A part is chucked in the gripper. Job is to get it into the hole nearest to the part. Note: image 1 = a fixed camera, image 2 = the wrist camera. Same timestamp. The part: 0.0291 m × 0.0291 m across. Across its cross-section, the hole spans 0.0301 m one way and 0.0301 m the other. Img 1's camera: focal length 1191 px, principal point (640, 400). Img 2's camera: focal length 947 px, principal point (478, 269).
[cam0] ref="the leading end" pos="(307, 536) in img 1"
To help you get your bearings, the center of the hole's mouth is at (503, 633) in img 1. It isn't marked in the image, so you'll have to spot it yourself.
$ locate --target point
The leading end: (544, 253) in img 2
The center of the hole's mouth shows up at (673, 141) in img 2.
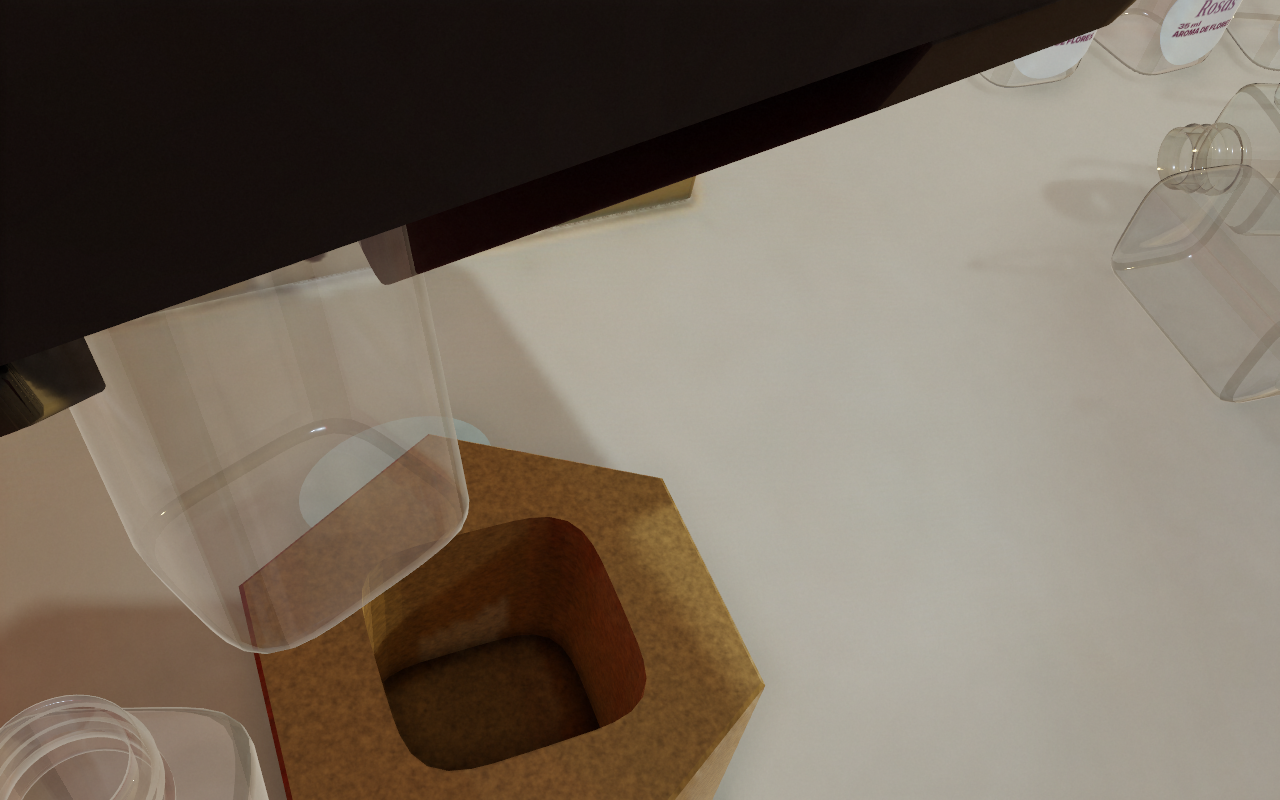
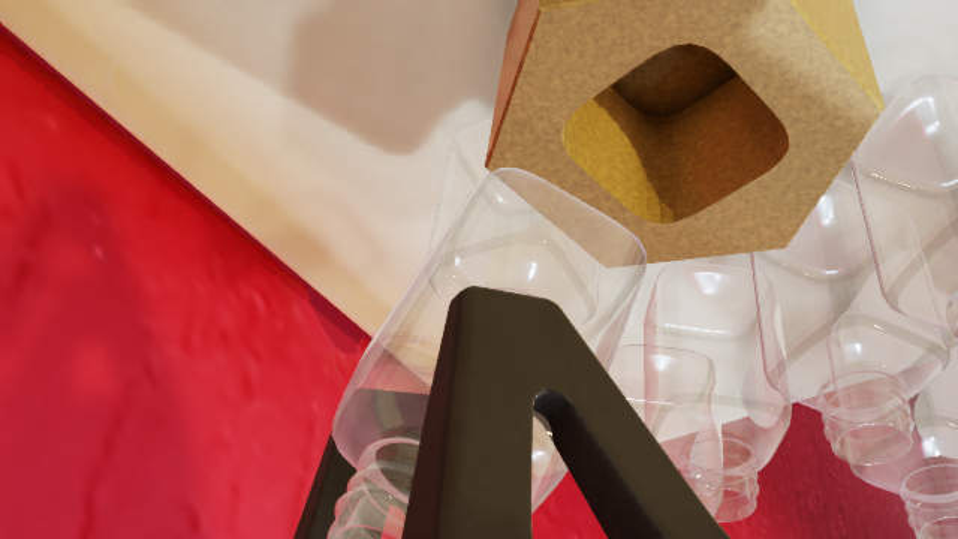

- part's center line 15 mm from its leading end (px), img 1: (272, 427)
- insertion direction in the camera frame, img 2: [0.11, -0.71, 0.69]
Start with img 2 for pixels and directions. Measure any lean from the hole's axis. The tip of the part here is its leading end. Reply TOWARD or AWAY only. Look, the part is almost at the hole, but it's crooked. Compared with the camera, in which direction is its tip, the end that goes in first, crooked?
AWAY
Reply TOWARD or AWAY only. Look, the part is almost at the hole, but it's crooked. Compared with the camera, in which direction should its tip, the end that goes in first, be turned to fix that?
TOWARD
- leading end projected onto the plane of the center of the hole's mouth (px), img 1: (320, 626)
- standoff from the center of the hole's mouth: 19.1 mm
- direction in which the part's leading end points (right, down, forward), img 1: [0.06, 0.78, 0.63]
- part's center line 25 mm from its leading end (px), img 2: (488, 360)
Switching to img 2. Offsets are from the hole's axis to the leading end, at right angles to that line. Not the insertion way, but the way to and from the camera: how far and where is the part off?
7.6 mm too far from the camera
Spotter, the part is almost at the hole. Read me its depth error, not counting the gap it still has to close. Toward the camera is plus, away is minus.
-7.6 mm
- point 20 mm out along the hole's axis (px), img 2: (677, 225)
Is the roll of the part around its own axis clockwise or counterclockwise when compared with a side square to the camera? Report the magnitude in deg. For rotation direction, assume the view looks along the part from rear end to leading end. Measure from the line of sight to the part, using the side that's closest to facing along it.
clockwise, 4°
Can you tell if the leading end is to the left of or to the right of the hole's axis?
left
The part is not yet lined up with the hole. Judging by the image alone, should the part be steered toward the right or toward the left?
Toward the right
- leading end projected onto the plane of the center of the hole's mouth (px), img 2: (551, 175)
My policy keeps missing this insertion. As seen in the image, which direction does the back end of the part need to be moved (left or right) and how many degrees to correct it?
Right, 14 degrees
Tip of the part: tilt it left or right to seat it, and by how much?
Left by 14°
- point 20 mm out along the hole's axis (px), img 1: (511, 541)
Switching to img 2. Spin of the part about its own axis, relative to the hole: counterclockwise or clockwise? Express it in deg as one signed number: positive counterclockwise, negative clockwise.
23
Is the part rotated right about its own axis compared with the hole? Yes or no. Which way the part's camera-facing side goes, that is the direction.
no
